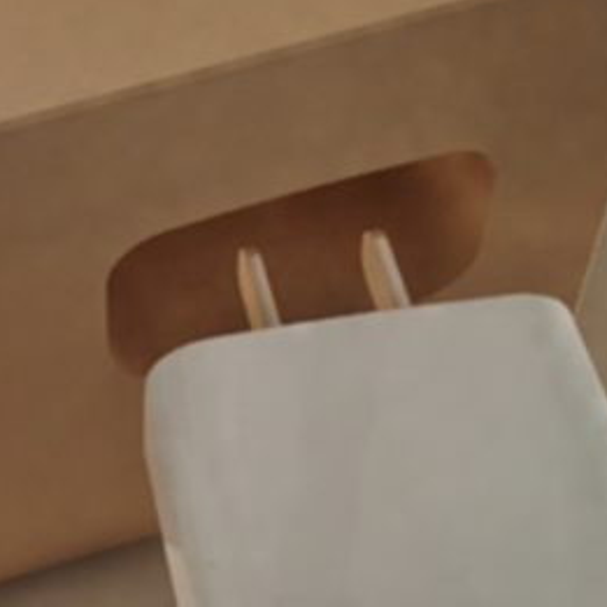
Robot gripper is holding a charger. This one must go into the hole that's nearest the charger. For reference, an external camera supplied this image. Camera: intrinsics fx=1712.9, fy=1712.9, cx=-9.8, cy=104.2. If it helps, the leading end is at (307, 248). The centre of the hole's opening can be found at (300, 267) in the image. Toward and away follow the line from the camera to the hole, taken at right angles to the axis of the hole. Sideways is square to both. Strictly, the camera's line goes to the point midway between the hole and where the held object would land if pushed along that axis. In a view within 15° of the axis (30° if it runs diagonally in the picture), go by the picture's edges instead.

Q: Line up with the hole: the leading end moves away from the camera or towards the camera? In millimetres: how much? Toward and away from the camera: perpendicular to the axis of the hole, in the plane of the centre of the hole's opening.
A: Away, 7.1 mm
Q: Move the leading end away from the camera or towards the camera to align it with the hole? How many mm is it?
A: Away, 7.1 mm
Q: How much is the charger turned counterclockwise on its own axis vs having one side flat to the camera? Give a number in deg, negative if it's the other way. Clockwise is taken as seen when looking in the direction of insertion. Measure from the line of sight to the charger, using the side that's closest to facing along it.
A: -15
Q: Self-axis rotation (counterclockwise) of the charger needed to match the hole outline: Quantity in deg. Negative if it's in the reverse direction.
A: 1
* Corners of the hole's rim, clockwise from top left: (103, 245), (506, 133), (470, 287), (109, 391)
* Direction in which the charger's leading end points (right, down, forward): [-0.13, -0.73, 0.67]
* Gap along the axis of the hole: 2.8 mm
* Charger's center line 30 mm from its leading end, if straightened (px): (441, 502)
